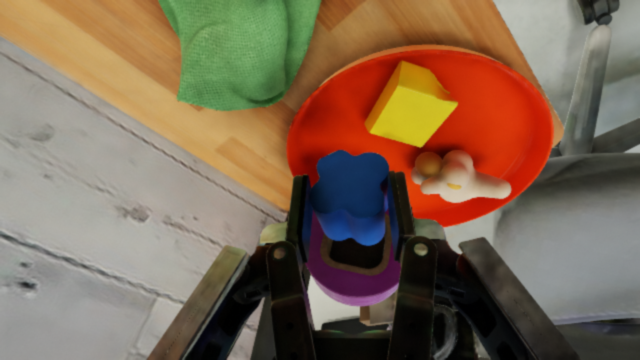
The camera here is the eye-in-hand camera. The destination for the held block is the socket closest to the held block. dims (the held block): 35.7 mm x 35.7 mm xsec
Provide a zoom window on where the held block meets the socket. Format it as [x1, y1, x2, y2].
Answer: [280, 150, 430, 300]
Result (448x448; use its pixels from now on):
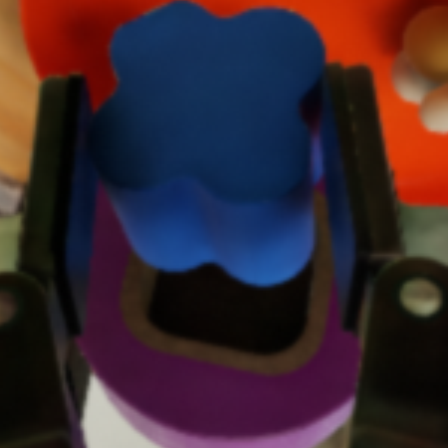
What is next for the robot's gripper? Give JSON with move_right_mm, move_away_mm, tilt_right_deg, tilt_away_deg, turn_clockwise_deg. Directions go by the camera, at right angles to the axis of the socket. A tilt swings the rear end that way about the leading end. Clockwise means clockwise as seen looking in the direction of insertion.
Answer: {"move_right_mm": 0.6, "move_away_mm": -3.6, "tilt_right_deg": 4, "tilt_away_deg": 0, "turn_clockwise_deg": 1}
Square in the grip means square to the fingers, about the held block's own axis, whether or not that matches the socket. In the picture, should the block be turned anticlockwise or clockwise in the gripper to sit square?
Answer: anticlockwise
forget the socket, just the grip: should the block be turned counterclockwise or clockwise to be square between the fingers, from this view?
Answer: counterclockwise
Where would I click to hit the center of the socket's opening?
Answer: (230, 263)
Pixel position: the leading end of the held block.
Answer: (226, 190)
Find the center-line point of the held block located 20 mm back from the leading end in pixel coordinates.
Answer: (217, 146)
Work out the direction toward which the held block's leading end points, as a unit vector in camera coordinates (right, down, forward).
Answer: [0.18, 0.48, 0.86]
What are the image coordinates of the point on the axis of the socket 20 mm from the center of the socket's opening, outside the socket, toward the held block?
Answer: (230, 231)
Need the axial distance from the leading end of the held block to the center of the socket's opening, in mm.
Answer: 32.5
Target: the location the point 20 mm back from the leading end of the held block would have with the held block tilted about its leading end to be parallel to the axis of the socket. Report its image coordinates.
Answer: (226, 147)
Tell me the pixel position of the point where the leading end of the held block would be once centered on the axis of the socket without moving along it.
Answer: (229, 208)
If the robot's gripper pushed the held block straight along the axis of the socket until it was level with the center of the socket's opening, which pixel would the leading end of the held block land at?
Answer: (227, 247)
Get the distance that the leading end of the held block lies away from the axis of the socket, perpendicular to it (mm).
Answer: 3.7
